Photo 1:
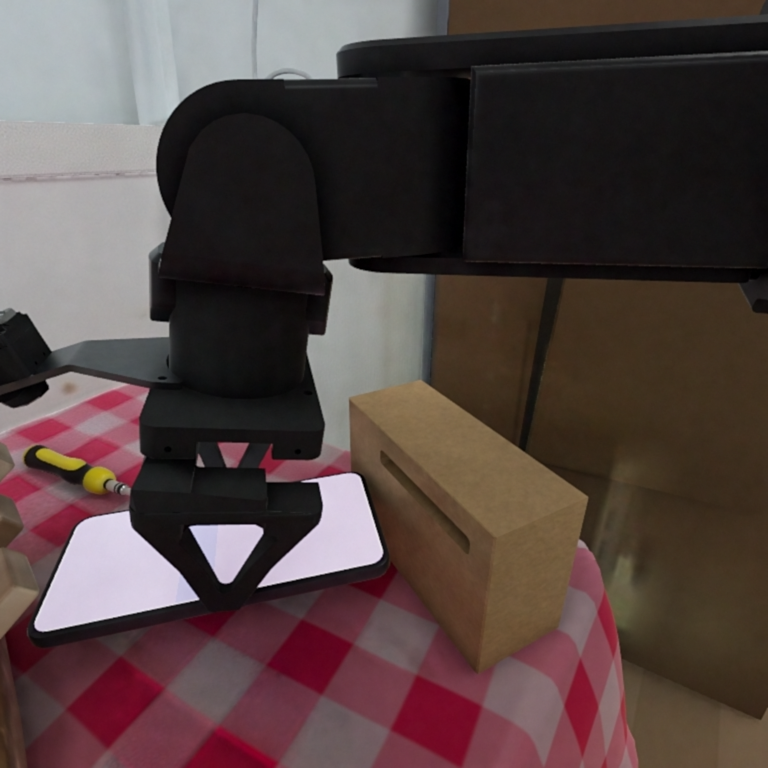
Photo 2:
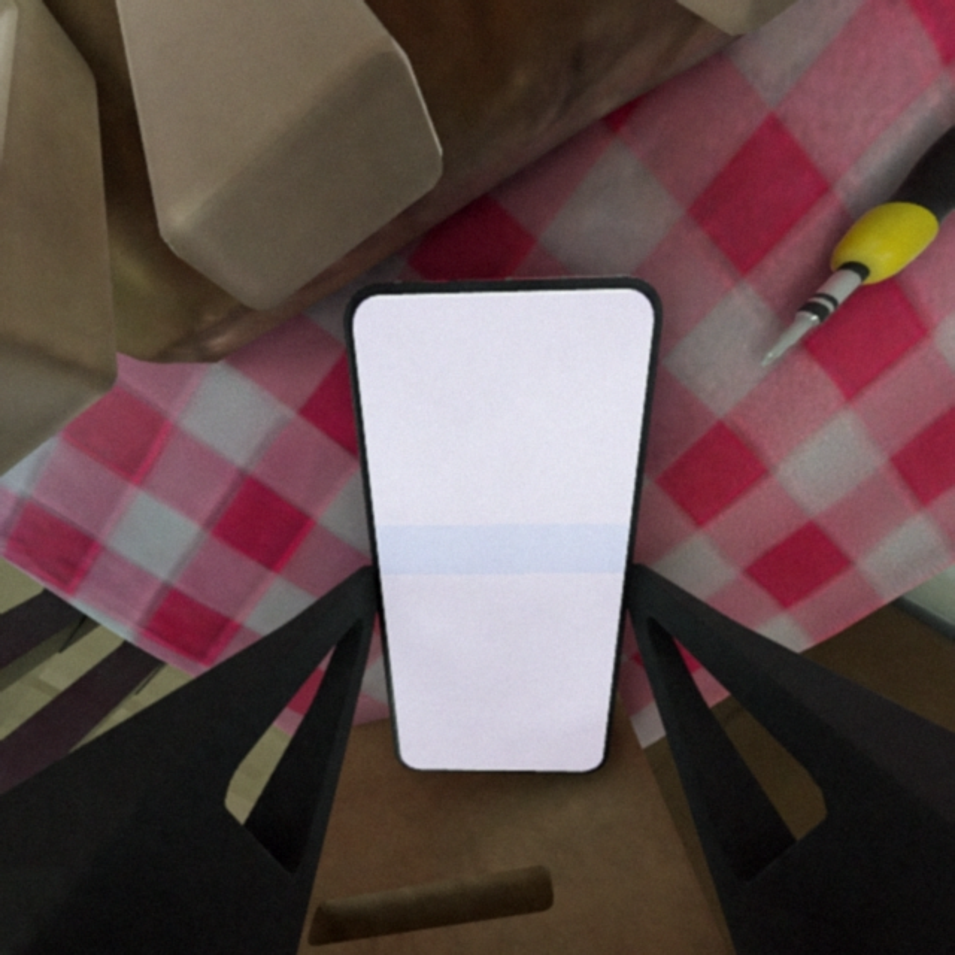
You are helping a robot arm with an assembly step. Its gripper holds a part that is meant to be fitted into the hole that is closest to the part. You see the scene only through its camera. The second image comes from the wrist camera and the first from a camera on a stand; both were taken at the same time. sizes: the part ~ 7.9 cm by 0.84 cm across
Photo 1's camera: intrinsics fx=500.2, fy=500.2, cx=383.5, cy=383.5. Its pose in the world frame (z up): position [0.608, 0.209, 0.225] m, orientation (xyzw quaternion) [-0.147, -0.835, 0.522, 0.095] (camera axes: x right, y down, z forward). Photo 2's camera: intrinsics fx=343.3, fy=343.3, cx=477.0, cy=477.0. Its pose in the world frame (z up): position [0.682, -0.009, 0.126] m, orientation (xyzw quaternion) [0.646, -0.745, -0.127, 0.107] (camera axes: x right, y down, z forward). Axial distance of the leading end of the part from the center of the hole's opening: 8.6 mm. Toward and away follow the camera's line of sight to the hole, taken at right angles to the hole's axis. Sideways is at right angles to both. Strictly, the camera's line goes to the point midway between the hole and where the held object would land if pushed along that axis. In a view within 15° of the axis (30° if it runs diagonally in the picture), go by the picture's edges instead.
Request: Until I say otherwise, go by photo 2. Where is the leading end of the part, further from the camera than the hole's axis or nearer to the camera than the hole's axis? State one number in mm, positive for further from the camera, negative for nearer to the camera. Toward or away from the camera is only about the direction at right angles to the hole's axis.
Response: +9.4

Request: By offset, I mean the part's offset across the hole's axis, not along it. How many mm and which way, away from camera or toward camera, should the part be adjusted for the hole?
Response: 9.4 mm toward the camera.

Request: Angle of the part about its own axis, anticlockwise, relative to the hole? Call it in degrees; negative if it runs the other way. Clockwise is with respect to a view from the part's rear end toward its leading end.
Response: -1

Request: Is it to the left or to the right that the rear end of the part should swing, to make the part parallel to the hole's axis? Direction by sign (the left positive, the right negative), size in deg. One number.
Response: +15

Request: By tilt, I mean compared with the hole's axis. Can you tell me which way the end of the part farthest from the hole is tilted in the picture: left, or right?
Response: Right
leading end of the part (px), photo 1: (376, 515)
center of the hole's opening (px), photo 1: (419, 495)
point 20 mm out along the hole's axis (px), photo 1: (383, 508)
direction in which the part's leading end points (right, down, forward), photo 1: [0.97, -0.14, 0.18]
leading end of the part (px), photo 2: (500, 764)
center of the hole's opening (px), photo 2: (427, 905)
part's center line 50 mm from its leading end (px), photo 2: (500, 657)
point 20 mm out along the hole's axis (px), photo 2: (404, 870)
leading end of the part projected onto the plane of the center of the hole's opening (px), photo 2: (506, 778)
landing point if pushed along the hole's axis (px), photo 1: (390, 510)

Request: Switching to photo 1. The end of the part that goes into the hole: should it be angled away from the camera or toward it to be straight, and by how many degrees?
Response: Away from the camera, 13°

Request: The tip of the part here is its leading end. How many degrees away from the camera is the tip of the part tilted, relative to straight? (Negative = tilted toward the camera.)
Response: -13°
